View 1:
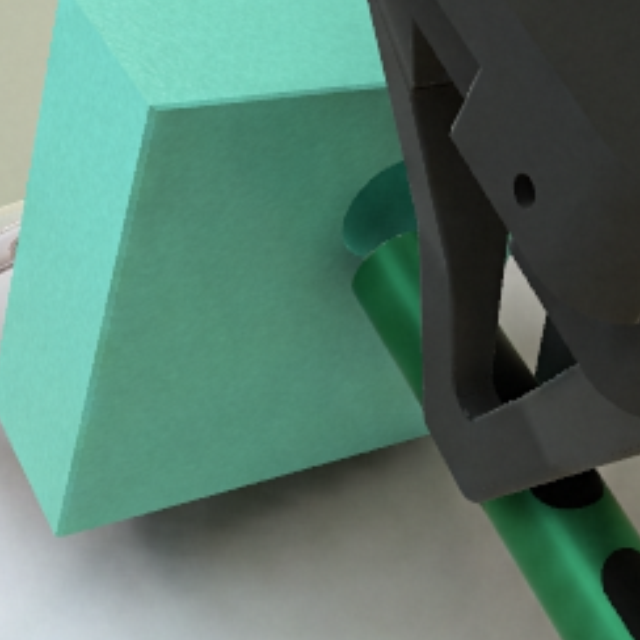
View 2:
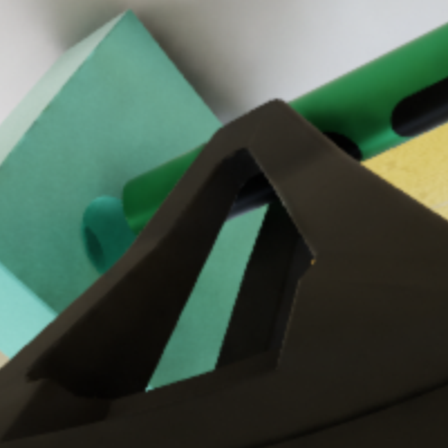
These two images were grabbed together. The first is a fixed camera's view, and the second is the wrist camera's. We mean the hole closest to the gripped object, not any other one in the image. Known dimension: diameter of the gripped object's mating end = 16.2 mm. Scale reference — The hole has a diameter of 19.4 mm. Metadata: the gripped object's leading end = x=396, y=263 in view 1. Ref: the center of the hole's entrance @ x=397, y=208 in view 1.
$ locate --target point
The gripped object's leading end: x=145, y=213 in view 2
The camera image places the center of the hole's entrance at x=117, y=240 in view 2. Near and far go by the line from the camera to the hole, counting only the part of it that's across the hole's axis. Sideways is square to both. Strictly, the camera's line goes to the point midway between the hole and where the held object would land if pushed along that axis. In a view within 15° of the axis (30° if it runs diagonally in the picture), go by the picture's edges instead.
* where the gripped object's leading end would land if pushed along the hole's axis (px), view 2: x=130, y=219
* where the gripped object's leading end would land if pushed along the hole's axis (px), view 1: x=381, y=244
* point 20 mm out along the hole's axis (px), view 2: x=185, y=214
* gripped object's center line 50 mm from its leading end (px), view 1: x=568, y=536
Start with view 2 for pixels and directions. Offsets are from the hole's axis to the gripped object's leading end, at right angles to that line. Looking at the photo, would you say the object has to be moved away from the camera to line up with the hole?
No
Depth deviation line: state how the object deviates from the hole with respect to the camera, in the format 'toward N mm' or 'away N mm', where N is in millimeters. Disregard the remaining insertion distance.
away 6.4 mm
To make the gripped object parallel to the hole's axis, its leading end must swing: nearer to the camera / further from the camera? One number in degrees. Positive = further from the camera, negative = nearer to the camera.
6
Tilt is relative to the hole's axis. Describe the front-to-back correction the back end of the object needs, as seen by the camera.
Leaning toward the camera
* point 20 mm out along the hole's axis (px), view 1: x=468, y=294
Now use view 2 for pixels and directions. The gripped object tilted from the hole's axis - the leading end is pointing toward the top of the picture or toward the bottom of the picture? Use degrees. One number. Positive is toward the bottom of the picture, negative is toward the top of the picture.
1
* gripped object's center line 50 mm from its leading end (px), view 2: x=352, y=118
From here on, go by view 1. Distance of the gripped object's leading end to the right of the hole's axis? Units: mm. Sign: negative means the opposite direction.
-5.5
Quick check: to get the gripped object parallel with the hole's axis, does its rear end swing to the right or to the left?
right
